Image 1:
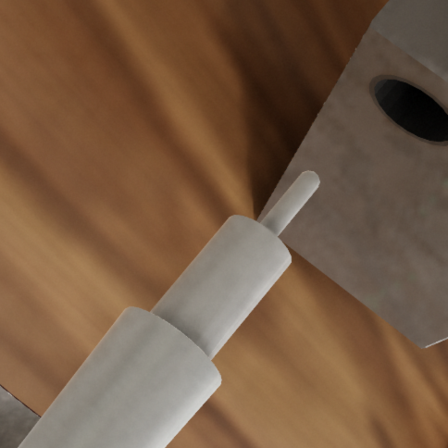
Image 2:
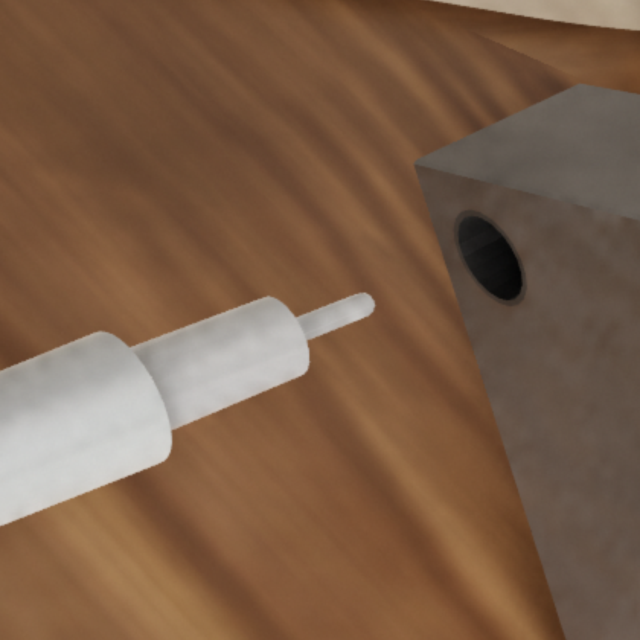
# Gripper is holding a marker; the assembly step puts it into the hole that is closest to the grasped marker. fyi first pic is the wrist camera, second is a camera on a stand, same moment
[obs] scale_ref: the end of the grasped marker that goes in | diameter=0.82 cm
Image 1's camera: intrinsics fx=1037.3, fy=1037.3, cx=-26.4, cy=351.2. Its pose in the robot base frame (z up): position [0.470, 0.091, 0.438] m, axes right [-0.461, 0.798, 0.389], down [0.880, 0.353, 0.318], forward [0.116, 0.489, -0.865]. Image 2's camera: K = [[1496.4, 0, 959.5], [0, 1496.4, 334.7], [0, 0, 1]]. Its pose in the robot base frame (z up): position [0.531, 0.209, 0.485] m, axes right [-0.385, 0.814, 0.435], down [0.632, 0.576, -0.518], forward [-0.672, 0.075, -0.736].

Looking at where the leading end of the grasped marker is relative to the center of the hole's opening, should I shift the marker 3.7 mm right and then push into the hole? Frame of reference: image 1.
Not yet. Tilt the marker's tail end 7 degrees farther from the camera, pivoting on its leading end. Then make that move, and guide it straight in.
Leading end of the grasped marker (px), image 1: (315, 173)
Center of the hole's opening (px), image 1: (413, 110)
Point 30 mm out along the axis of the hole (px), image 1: (236, 318)
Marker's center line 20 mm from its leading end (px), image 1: (202, 309)
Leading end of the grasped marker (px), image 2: (372, 300)
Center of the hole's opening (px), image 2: (489, 258)
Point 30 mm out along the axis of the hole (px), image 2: (234, 397)
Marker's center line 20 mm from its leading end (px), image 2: (185, 375)
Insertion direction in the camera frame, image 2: [0.58, -0.46, 0.67]
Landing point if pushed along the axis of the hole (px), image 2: (467, 250)
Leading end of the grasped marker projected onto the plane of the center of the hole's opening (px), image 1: (386, 90)
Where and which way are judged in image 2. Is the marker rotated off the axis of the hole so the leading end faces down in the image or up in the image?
Down
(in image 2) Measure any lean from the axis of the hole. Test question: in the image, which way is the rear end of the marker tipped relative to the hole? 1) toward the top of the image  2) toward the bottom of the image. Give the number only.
1
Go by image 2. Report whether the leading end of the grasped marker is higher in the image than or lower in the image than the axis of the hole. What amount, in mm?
1.9 mm higher
